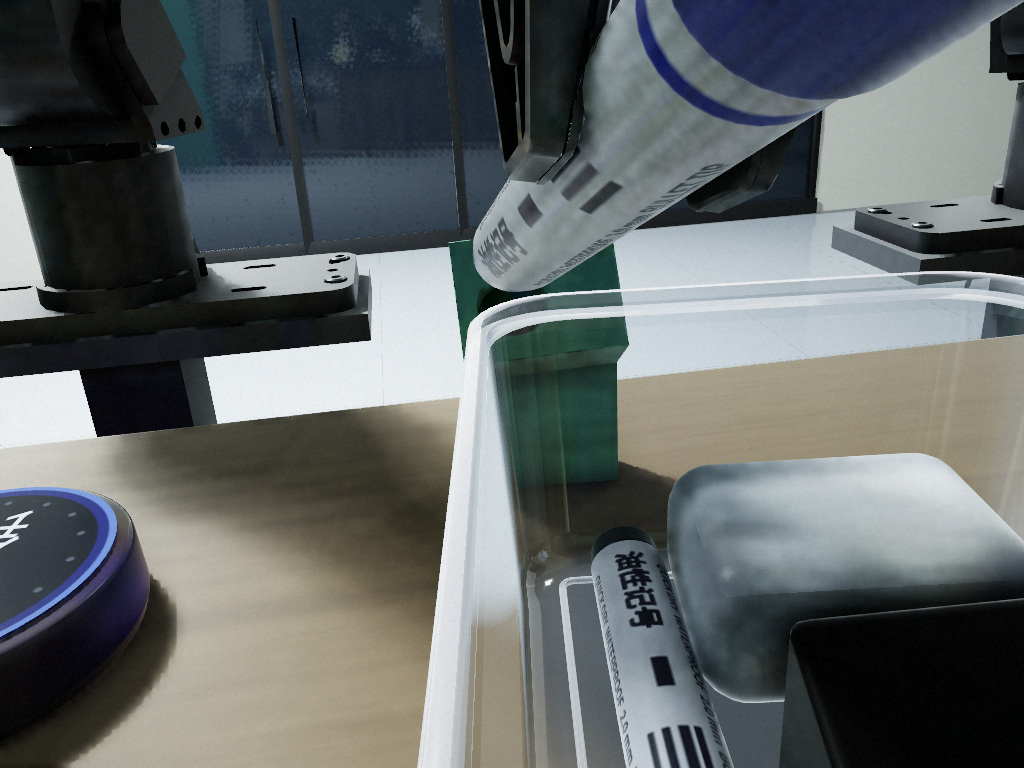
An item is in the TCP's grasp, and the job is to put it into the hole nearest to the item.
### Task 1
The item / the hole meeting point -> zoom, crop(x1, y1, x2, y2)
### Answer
crop(250, 70, 680, 500)
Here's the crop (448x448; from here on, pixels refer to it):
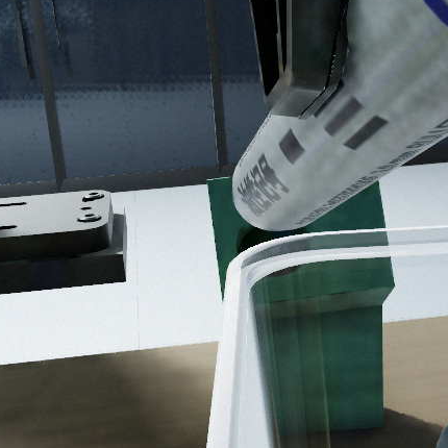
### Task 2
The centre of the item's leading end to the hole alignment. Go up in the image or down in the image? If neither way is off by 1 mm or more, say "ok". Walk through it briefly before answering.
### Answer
Leading end at [274, 193], hole at [273, 243]
Gap along the axis ≈ 53.3 mm
Pushed straight in, it lands at [276, 256]
Its miss has a component of 12.8 px down in the image
Scale that way ≈ 4.11 px/mm
Offset = 12.8 / 4.11 = 3.1 mm
Final answer: up
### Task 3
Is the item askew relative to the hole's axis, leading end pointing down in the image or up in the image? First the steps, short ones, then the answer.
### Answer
Leading end at [274, 193]
50 mm back along its center line: [347, 121]
If it were straight, that would be at [270, 78]
The difference has a component of 39.9 px down in the image
At about 7.82 px/mm, that's 39.9 / 7.82 = 5.1 mm
Its rear end leans asin(5.1 / 50) = 6° that way, so its leading end points up in the image
Final answer: up
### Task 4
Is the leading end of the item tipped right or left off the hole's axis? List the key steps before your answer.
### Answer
Leading end at [274, 193]
50 mm back along its center line: [347, 121]
If it were straight, that would be at [270, 78]
The difference has a component of 77.3 px right
At about 8.17 px/mm, that's 77.3 / 8.17 = 9.5 mm
Its rear end leans asin(9.5 / 50) = 11° that way, so its leading end points left
Final answer: left
